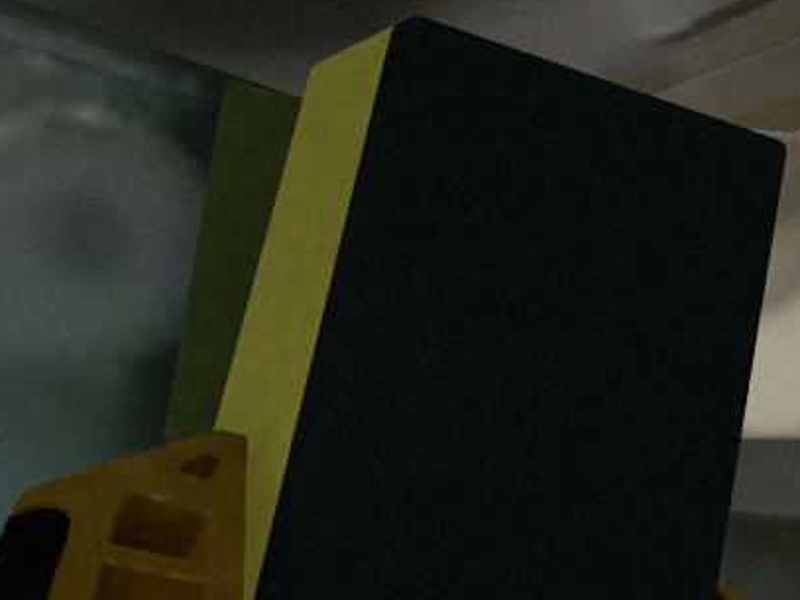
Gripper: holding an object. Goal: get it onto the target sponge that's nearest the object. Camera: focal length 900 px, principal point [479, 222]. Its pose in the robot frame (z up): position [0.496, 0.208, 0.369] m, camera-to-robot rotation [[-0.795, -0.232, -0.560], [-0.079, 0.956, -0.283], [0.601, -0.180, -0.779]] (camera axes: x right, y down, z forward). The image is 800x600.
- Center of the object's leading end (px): [461, 372]
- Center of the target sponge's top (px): [361, 335]
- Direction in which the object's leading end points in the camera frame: [-0.45, 0.20, 0.87]
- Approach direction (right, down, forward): [-0.60, 0.18, 0.78]
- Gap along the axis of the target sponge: 4.29 cm
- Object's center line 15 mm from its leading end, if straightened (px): [514, 367]
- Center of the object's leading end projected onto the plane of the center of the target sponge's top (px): [344, 382]

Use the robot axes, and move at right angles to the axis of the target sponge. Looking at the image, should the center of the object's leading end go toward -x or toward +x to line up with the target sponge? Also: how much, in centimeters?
0.28 cm -x

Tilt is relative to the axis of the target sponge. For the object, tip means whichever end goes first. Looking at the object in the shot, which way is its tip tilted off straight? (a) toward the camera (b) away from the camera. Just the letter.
b

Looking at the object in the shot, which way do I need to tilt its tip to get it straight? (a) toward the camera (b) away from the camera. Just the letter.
a

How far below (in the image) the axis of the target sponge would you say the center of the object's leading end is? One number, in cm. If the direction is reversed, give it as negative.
+0.95

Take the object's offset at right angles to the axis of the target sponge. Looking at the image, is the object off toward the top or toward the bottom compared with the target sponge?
It's off toward the bottom of the image.

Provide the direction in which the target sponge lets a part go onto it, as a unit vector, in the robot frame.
[0.00, 0.00, -1.00]

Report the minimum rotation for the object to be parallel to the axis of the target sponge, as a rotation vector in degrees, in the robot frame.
[1, -10, 0]

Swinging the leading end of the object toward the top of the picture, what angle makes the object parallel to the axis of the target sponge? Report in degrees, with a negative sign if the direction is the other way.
+1

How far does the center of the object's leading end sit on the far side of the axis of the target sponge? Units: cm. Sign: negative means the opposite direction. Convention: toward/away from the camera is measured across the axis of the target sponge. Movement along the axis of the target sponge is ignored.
-0.54

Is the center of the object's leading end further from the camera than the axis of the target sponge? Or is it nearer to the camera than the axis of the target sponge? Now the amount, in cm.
0.54 cm nearer

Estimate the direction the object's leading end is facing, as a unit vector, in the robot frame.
[-0.17, -0.02, -0.98]
